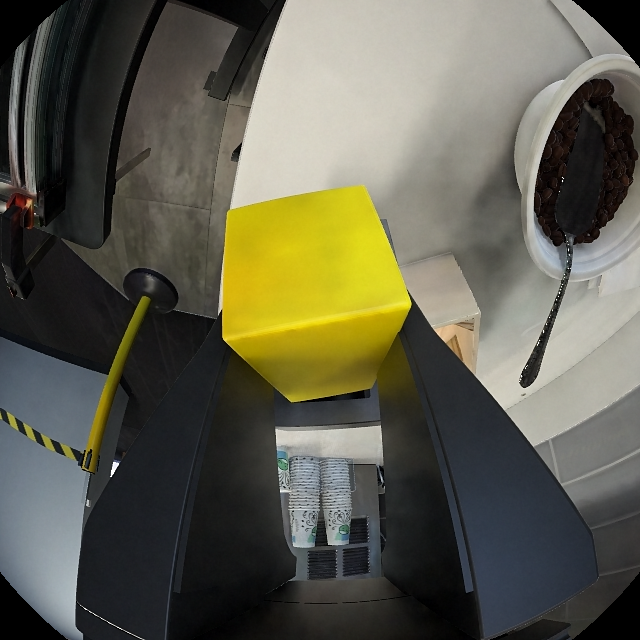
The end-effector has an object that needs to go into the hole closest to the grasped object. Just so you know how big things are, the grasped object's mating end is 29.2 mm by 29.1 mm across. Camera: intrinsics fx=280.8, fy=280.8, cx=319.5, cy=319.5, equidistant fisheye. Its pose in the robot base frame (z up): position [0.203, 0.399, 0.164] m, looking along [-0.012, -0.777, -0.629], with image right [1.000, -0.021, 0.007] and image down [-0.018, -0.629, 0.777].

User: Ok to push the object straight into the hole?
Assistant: Not yet. Roll the object 6° clockwise, as seen from its rear end. Then guide it straight in.

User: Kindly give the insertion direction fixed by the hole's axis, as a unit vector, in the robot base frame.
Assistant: [0.07, -0.97, -0.25]

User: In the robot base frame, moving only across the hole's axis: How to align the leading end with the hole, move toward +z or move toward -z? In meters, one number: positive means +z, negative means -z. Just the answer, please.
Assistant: -0.0002

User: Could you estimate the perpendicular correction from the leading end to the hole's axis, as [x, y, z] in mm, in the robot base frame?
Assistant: [0.4, 0.1, -0.2]

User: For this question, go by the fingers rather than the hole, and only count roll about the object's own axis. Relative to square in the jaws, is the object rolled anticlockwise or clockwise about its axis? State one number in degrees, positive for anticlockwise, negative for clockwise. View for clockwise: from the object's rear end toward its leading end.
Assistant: 7
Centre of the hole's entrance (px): [327, 361]
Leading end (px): [325, 357]
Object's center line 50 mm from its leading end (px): [307, 280]
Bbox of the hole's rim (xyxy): [288, 322, 370, 403]
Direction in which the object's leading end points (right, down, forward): [0.09, 0.43, 0.90]
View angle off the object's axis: 18°
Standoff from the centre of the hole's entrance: 0.0071 m
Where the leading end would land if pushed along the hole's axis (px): [326, 362]
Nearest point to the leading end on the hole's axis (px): [326, 356]
